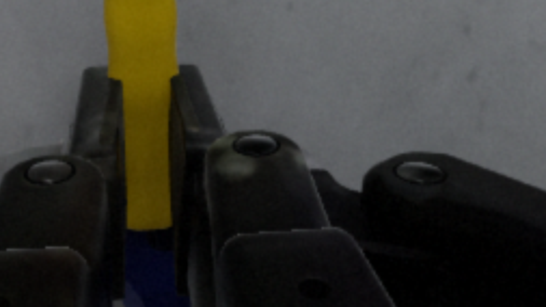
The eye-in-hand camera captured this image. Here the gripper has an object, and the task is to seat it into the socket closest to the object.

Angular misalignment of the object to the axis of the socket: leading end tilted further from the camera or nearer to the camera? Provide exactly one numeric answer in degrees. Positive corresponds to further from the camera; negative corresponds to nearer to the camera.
-9
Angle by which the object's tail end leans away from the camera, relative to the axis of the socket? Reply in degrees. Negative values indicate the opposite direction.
9
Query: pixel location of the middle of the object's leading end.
(150, 218)
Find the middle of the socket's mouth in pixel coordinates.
(187, 214)
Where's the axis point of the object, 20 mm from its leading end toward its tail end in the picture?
(145, 114)
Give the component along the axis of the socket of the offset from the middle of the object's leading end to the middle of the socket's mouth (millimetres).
1.5 mm
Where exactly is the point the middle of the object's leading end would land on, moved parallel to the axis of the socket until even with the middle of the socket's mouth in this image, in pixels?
(152, 224)
